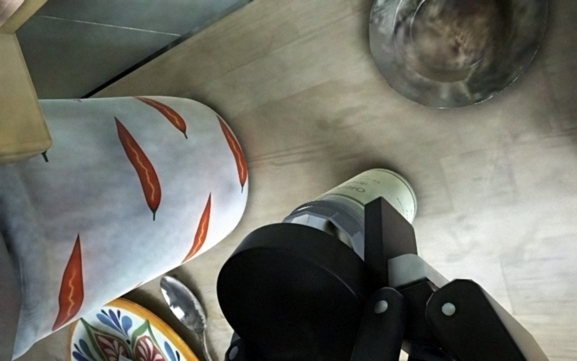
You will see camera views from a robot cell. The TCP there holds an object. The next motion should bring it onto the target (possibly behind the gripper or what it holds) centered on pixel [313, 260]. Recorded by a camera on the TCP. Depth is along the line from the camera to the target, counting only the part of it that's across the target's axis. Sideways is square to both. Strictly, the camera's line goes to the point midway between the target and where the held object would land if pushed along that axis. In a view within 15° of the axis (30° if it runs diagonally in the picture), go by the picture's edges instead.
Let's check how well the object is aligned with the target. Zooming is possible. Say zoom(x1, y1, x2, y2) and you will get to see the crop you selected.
zoom(130, 51, 440, 361)
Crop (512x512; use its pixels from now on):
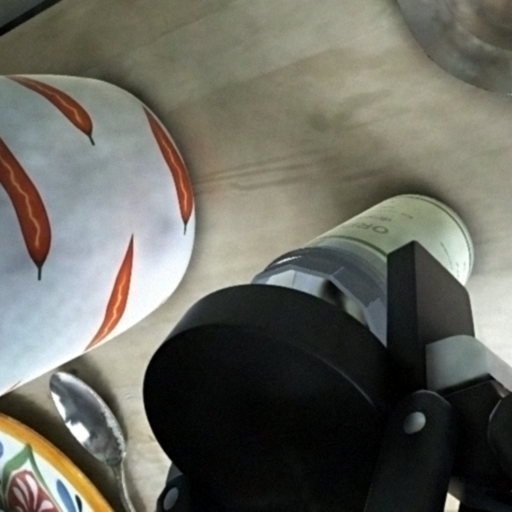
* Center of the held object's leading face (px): x=285, y=388
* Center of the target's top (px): x=302, y=345
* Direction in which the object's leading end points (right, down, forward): [0.36, -0.45, 0.82]
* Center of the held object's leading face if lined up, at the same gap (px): x=228, y=409
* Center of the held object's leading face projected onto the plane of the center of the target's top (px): x=352, y=324
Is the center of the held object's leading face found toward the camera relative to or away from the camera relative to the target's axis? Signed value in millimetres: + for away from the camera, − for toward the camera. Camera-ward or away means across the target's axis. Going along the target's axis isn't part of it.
-15.7
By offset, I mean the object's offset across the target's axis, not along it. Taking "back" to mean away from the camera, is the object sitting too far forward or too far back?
too far forward
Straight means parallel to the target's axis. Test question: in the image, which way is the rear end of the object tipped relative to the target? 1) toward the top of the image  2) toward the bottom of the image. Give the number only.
2
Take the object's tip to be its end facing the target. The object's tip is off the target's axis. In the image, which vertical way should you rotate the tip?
Down
